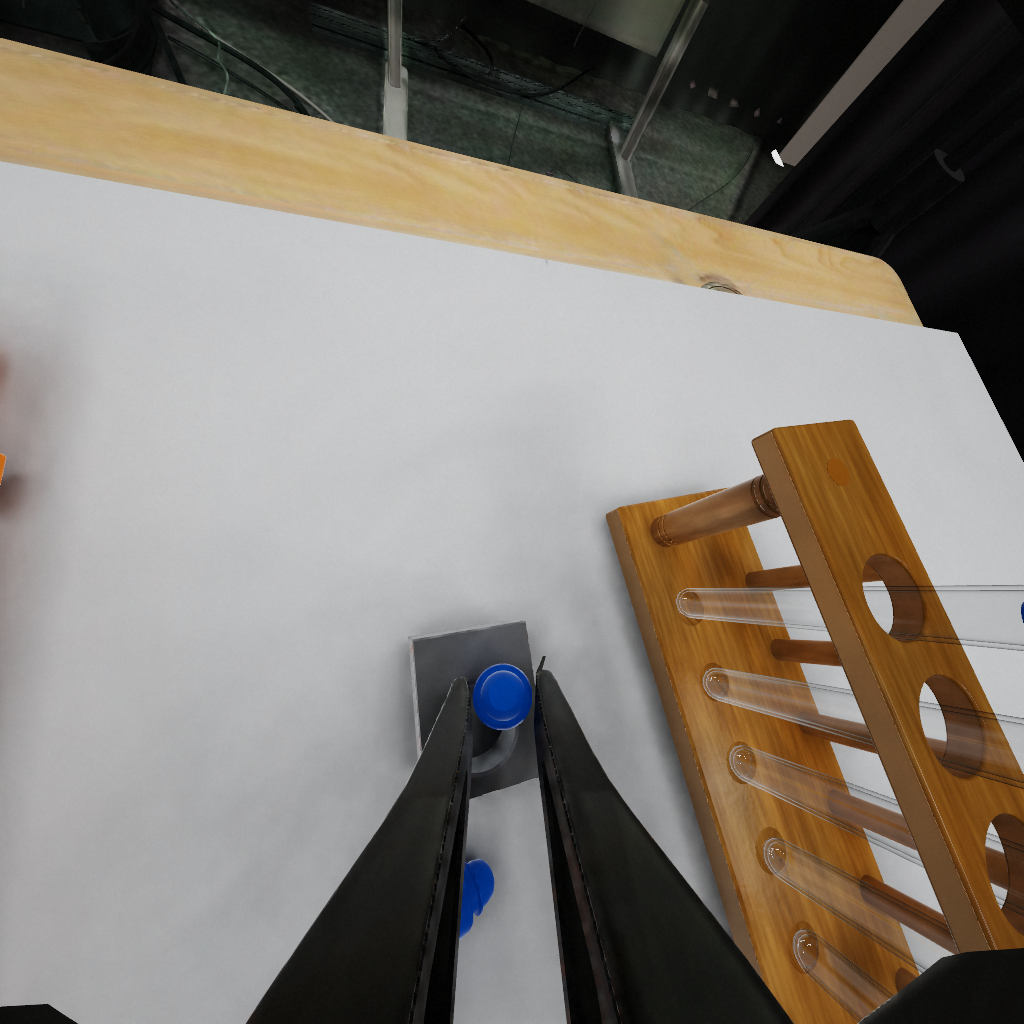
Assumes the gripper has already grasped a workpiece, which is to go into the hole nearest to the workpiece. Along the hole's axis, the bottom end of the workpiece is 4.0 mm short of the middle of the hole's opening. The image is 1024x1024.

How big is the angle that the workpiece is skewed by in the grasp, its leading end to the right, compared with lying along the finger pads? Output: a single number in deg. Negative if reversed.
-1
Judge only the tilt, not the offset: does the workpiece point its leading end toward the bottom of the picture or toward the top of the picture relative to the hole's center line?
down
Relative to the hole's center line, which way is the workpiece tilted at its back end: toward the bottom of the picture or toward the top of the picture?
up
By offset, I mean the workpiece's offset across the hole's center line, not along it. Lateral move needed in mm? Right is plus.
-5.5 mm
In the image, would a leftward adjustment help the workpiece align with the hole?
Yes
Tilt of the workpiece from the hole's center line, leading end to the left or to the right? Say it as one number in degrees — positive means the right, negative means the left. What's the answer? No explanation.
+14
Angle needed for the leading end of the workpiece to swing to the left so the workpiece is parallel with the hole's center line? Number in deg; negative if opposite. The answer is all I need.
+14
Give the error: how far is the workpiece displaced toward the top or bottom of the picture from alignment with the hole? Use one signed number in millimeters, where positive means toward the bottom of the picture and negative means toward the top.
-8.6 mm
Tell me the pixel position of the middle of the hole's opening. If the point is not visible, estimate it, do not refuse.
[479, 728]
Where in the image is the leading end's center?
[502, 696]
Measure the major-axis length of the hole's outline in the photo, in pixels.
87
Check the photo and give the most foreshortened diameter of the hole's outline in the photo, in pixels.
73
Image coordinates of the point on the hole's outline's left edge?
[440, 731]
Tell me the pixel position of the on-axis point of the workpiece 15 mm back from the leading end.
[503, 695]
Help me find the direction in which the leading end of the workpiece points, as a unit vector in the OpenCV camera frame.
[-0.04, 0.46, 0.89]
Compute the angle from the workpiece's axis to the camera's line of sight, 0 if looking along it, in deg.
1
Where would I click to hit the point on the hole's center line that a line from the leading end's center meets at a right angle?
[482, 732]
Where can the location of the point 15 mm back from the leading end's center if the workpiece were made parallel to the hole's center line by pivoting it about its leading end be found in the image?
[518, 707]
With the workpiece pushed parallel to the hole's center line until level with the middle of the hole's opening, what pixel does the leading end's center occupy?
[498, 693]
